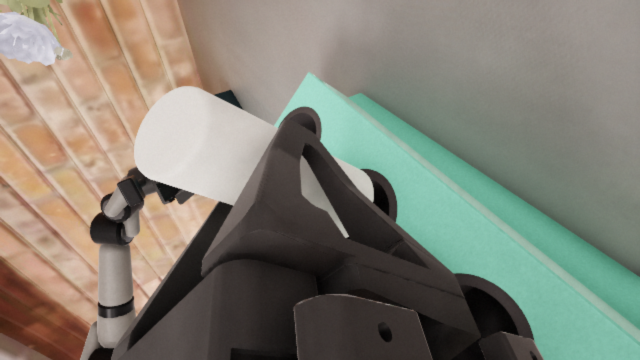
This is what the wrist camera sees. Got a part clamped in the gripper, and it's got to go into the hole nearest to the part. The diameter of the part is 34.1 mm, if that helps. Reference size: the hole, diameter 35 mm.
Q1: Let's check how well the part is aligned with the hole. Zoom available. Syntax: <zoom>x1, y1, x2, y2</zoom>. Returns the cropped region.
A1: <zoom>140, 0, 480, 340</zoom>
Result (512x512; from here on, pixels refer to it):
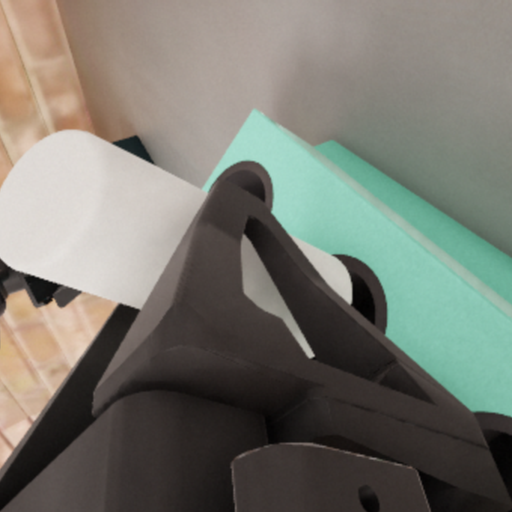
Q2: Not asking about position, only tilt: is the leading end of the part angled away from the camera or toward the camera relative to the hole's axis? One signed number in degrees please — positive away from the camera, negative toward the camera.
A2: -11
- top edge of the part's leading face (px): [329, 256]
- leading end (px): [312, 306]
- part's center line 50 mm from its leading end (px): [175, 250]
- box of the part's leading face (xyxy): [277, 256, 354, 359]
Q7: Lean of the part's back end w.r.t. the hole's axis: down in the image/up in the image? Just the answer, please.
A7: up
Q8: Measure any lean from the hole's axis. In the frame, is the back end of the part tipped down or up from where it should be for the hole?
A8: up
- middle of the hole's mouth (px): [328, 318]
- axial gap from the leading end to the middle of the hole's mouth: 9 mm
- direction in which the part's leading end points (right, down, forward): [0.76, 0.33, 0.57]
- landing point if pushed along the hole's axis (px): [329, 311]
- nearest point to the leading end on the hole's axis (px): [311, 314]
